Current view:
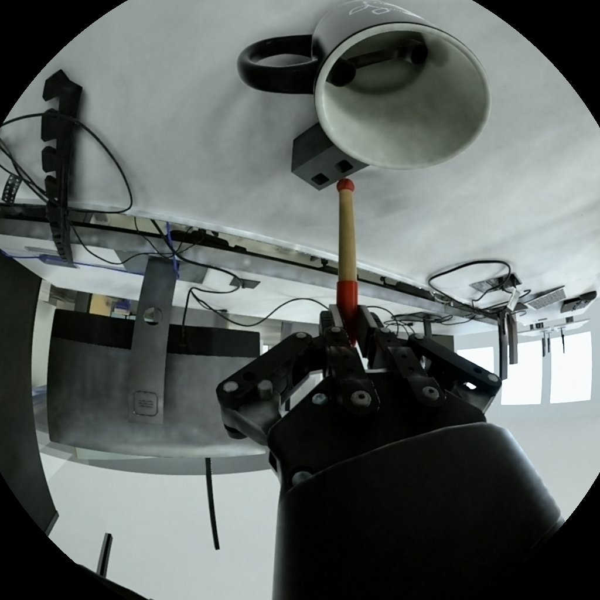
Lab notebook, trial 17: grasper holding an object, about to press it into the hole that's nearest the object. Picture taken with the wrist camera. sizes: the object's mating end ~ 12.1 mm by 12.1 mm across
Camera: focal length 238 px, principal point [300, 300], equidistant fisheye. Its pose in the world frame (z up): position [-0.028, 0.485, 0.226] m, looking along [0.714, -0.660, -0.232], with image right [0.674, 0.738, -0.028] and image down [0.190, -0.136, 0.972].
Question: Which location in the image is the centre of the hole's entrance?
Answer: [343, 166]
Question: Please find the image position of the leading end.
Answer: [345, 180]
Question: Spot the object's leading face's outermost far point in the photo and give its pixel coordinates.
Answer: [345, 184]
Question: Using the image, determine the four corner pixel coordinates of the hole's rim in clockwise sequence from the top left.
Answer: [332, 165], [345, 158], [354, 167], [342, 173]
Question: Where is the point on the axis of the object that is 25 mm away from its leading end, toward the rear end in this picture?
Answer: [346, 206]
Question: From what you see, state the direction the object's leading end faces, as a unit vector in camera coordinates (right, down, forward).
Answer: [0.04, -0.99, 0.10]
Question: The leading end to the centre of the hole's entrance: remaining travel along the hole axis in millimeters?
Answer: 10.0 mm
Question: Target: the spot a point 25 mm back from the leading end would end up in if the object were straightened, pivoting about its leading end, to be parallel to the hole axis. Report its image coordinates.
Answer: [347, 204]
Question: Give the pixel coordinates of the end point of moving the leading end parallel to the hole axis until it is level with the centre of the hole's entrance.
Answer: [344, 172]
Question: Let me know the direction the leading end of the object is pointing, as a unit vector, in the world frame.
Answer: [-0.09, 0.10, -0.99]
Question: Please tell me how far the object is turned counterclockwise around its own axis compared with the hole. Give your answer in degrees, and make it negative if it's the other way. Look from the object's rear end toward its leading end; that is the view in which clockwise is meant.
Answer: -1
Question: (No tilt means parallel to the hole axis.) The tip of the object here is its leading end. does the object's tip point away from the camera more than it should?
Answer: no
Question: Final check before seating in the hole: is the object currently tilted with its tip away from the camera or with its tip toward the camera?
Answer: It is tilted with its tip 7° toward the camera.
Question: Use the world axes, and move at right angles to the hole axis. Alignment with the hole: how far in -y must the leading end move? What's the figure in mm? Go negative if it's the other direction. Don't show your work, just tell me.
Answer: -3.5
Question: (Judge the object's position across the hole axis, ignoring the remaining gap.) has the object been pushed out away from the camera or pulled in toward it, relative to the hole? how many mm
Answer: pushed out away from the camera, 7.5 mm
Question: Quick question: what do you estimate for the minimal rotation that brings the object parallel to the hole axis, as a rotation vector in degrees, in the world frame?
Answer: [-6, -5, 0]
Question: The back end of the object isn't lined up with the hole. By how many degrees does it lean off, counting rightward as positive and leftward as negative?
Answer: -2°
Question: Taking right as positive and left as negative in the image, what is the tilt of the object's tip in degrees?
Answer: 2°
